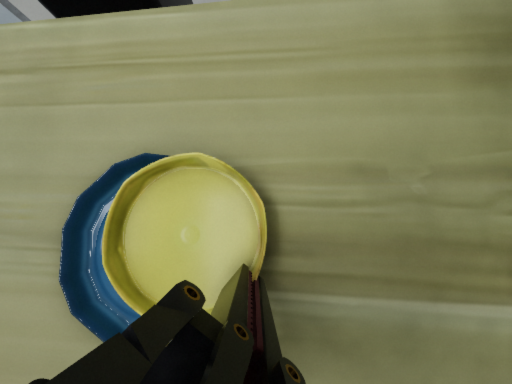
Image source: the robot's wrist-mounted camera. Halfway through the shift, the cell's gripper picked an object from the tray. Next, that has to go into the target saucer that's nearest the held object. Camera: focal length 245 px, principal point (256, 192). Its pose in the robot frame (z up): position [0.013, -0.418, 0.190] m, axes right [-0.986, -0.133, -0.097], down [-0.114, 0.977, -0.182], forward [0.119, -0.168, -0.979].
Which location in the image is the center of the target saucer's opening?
(148, 245)
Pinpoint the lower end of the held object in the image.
(191, 234)
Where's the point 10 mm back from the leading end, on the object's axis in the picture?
(185, 234)
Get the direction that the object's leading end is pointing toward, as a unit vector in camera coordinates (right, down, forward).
[0.10, 0.18, 0.98]
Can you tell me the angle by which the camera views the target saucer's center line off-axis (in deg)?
29
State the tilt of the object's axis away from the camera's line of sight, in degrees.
20
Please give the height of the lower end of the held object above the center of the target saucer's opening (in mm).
1
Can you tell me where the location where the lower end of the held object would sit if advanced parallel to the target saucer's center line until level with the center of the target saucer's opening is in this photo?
(191, 234)
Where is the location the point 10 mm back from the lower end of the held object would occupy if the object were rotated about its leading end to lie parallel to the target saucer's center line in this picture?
(185, 234)
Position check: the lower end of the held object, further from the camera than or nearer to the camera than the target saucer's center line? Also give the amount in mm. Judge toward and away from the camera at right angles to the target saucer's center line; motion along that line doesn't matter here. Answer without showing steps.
32 mm nearer
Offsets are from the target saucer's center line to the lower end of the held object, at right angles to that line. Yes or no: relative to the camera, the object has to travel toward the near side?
No
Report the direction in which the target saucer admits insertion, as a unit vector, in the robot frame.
[0.00, 0.00, -1.00]
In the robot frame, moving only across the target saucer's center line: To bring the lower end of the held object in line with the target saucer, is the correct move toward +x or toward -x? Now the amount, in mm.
30 mm +x
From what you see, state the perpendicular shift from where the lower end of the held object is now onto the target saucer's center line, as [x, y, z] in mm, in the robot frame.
[30.0, 12.0, 0.0]
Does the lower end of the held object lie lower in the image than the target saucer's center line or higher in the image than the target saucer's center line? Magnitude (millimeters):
7 mm higher
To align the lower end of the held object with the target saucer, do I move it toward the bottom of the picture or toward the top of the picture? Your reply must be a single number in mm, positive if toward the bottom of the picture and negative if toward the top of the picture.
7
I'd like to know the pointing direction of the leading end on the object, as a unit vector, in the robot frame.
[0.00, 0.00, -1.00]
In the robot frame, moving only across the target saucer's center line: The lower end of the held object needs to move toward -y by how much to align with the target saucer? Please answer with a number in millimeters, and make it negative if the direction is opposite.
-12
